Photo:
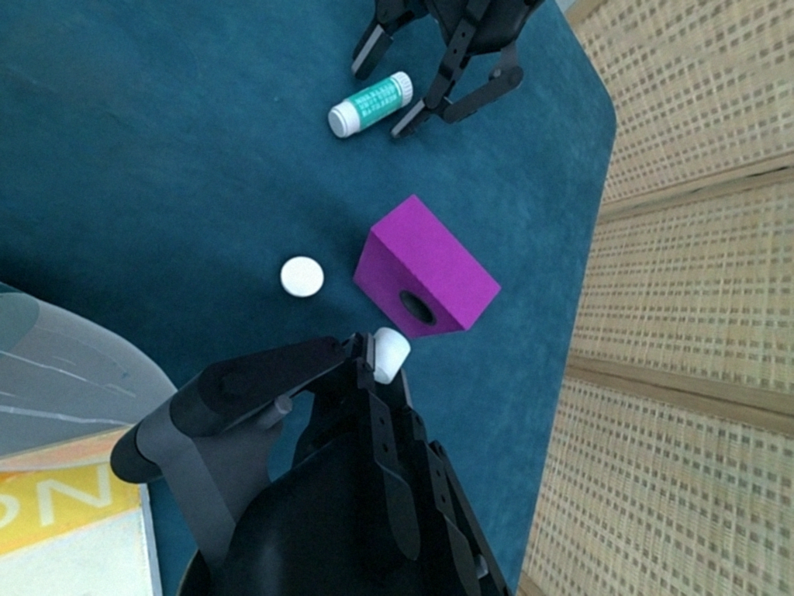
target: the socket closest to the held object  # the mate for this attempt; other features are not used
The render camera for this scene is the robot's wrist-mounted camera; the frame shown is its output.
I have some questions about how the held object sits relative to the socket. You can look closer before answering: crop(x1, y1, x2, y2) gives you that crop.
crop(360, 280, 480, 400)
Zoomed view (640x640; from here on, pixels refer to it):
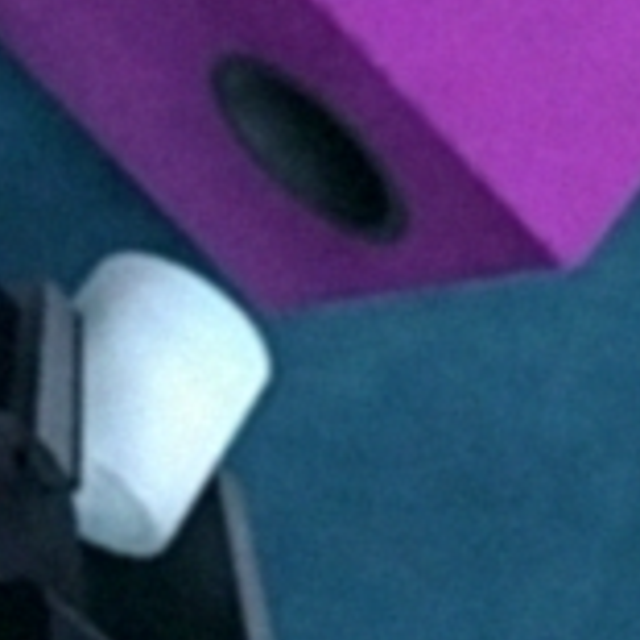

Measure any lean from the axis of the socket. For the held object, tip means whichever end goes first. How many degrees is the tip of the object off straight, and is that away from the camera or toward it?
15.1°, away from the camera

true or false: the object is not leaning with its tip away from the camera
false

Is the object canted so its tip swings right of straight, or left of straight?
Left

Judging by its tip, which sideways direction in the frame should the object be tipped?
Right

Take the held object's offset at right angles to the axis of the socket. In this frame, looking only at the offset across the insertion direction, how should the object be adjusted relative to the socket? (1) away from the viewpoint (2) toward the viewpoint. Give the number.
2

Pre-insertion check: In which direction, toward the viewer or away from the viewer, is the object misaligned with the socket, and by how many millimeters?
Away from the viewer, 12.0 mm

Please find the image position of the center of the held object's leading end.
(180, 324)

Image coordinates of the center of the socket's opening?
(305, 151)

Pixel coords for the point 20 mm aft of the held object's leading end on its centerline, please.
(92, 453)

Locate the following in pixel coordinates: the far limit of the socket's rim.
(281, 178)

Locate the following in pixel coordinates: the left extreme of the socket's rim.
(228, 79)

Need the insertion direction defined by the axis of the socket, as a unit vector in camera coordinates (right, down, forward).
[0.67, -0.66, 0.35]

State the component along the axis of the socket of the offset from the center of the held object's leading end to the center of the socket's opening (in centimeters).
2.37 cm

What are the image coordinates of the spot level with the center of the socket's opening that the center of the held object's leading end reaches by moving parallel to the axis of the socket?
(300, 193)
